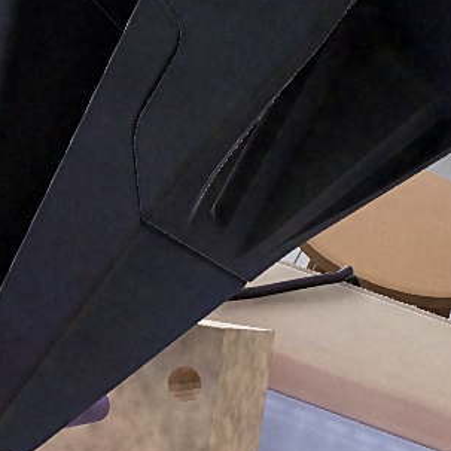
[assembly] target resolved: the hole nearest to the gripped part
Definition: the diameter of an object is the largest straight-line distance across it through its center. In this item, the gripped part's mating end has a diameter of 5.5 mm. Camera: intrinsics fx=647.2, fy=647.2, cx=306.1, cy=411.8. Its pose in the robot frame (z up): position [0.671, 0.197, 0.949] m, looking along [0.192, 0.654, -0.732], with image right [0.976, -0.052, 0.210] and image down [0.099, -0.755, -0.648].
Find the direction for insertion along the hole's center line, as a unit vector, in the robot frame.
[0.46, 0.68, -0.57]
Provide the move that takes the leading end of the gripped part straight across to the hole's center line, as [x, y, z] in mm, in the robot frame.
[0.7, 0.7, 1.4]
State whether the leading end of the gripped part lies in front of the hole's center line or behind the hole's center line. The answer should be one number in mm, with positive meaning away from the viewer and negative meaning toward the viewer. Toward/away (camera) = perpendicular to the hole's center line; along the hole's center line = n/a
1
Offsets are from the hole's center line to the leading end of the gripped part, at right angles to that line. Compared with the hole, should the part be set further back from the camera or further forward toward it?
Further forward
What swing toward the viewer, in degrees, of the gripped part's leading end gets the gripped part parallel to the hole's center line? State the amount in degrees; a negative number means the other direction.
-2
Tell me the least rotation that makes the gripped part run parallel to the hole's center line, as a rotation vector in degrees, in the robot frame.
[-1, 2, 1]
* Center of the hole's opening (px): (184, 384)
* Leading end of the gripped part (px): (97, 403)
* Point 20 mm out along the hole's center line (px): (125, 391)
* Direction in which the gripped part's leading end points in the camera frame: [0.33, -0.12, 0.94]
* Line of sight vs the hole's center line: 28 deg
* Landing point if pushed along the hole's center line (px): (179, 392)
